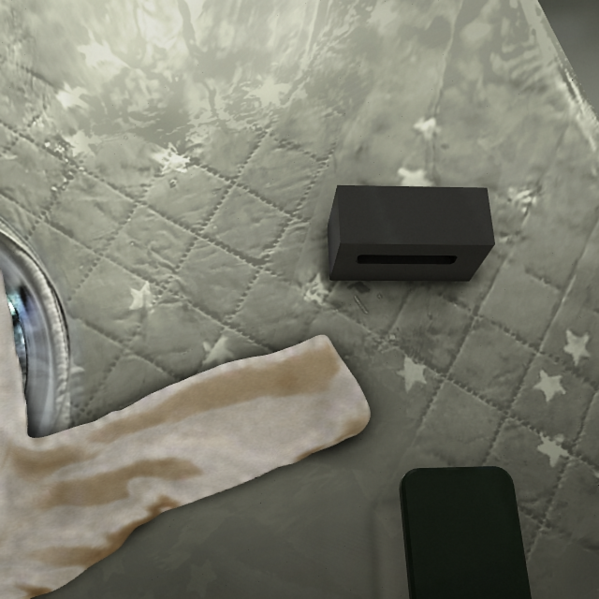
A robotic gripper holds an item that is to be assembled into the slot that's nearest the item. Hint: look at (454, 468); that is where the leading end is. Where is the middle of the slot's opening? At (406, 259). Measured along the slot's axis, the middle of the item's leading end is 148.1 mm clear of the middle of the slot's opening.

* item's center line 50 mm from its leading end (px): (465, 557)
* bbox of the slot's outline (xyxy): [354, 254, 458, 264]
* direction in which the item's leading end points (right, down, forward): [-0.04, -0.91, 0.41]
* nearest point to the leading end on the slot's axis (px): (426, 475)
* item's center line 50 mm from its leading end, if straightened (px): (463, 557)
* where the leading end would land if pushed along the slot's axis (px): (430, 244)
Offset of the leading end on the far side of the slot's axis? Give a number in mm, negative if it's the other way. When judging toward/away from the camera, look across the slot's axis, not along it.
-19.9
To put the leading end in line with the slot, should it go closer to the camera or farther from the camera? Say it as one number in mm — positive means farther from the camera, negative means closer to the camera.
+19.9
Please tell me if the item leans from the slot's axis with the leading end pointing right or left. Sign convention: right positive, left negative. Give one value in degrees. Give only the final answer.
-1.0
